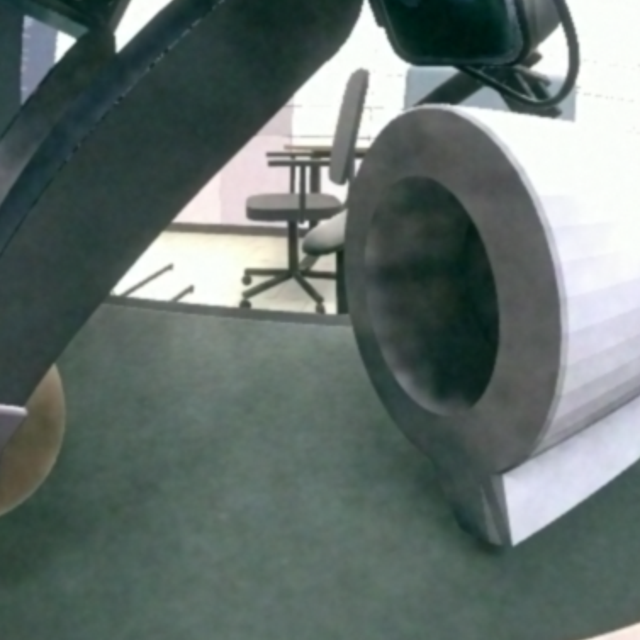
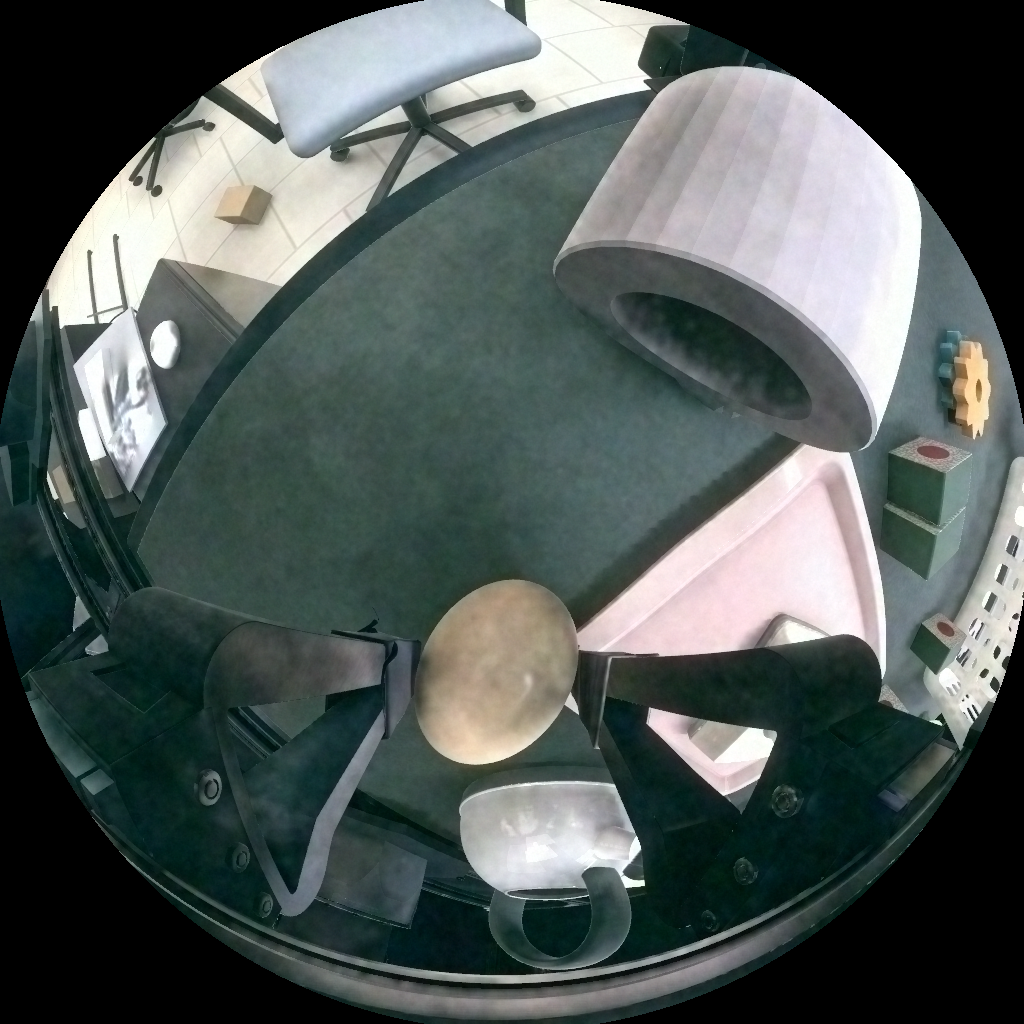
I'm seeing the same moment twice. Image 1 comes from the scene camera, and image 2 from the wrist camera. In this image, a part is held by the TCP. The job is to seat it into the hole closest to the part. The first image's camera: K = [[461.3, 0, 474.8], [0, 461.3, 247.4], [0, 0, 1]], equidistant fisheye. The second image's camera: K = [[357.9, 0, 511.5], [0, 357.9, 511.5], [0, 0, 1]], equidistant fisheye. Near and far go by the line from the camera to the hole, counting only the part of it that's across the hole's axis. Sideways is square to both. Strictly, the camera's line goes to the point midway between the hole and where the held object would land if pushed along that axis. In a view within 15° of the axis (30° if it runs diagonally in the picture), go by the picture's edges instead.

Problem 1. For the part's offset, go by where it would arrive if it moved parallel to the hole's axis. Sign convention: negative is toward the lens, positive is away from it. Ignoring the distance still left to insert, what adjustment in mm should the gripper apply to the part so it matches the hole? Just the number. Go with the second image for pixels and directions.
-9
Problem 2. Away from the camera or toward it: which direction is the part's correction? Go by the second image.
Toward the camera.
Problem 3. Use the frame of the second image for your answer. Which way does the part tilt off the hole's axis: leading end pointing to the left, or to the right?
Left
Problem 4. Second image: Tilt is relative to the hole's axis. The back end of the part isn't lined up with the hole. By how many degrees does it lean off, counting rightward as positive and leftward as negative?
+5°
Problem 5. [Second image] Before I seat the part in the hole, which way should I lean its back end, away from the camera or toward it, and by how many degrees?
Away from the camera, by 12 degrees.
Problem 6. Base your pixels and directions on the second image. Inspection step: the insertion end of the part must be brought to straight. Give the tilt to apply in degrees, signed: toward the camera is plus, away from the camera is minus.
12°
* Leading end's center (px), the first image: (64, 409)
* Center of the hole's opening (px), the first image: (417, 298)
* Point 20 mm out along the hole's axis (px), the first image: (311, 317)
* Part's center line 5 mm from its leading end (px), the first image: (36, 407)
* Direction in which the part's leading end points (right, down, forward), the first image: [0.73, 0.12, 0.67]
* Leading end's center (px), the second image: (541, 588)
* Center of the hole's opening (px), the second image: (710, 359)
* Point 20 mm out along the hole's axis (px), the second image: (664, 448)
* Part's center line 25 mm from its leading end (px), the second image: (499, 665)
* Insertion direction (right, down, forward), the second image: [0.43, -0.84, -0.33]
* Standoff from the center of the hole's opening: 63 mm
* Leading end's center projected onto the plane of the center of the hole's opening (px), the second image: (673, 352)
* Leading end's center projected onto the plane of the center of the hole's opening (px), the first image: (405, 344)
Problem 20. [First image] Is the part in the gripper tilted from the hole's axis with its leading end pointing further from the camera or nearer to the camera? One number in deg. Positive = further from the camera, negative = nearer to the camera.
6
